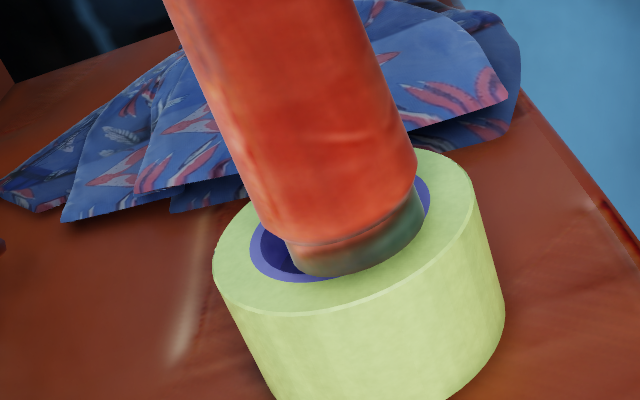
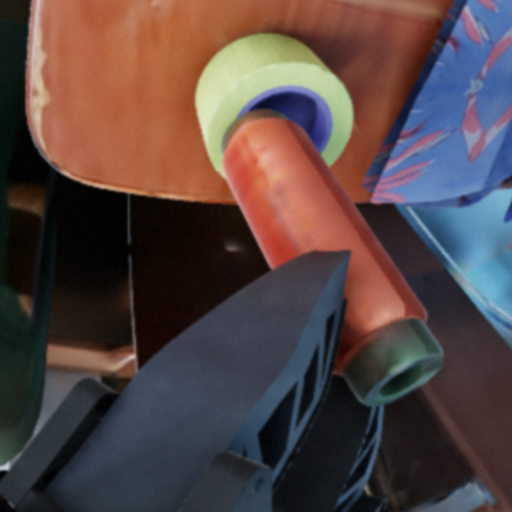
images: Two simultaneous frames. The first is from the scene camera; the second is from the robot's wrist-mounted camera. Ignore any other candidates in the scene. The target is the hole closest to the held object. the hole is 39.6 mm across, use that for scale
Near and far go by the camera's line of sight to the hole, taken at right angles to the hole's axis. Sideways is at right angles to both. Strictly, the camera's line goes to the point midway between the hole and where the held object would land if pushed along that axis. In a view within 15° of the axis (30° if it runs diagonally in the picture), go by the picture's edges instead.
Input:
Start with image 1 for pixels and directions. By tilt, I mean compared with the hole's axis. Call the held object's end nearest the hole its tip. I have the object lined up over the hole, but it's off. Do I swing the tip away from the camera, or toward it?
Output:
Away from the camera.

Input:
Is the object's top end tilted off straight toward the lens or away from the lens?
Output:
Away from the lens, 3.3 degrees.

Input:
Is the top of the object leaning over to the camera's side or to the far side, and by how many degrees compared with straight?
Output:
To the far side, 3.3 degrees.

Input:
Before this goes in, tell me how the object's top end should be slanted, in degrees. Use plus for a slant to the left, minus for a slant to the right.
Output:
-1.8°

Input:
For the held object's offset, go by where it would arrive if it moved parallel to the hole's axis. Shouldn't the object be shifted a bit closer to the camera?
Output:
No

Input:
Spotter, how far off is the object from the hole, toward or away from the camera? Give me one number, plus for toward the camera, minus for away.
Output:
+10.9 mm

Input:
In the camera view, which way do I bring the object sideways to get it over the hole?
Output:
To the left
